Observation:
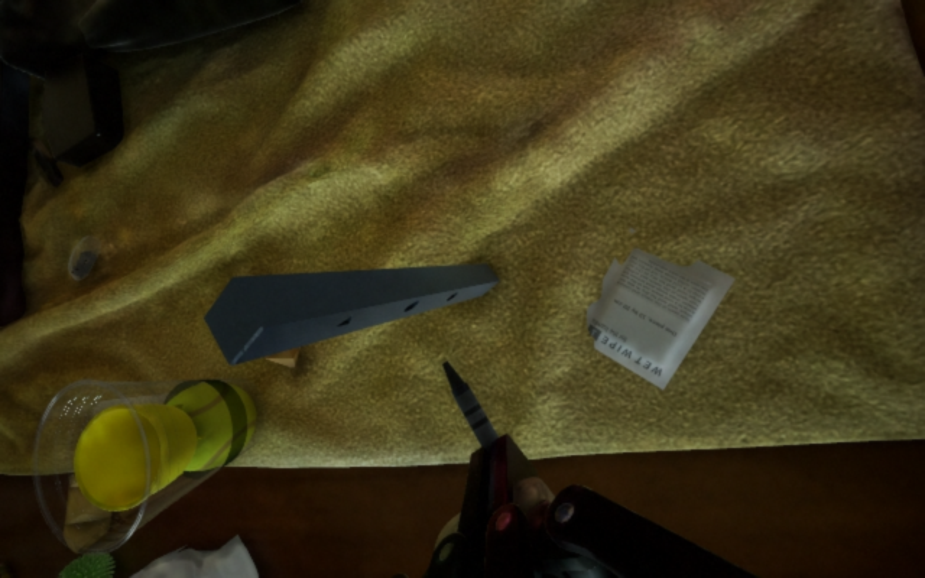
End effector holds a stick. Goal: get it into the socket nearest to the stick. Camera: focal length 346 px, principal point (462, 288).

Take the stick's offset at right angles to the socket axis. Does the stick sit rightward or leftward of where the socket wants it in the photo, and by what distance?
Leftward, 1.9 mm

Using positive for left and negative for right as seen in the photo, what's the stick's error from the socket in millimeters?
+1.9 mm

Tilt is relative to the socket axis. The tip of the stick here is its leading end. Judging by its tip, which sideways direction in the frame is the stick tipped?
Right

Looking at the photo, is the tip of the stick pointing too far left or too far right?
It's pointing too far right.

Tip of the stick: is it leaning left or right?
Right.
